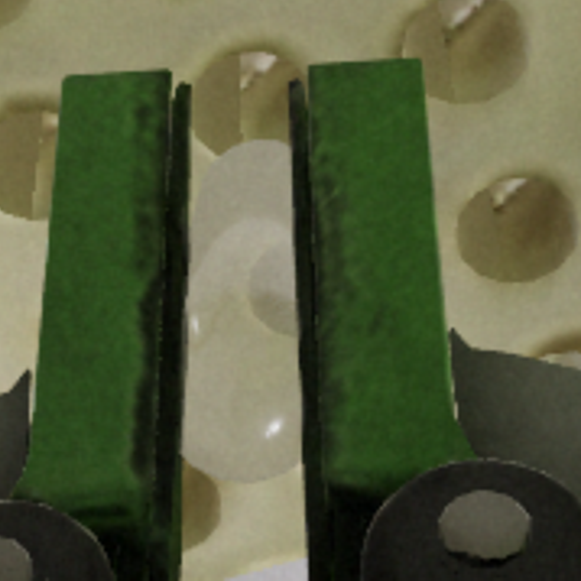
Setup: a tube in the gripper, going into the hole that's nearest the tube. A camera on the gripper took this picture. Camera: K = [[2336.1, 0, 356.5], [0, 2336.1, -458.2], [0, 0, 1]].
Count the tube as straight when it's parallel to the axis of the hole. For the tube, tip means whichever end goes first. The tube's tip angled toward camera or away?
away
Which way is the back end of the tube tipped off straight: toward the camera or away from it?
The back end is tipped toward the camera.
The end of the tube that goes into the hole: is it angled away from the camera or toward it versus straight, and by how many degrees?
Away from the camera, 28°
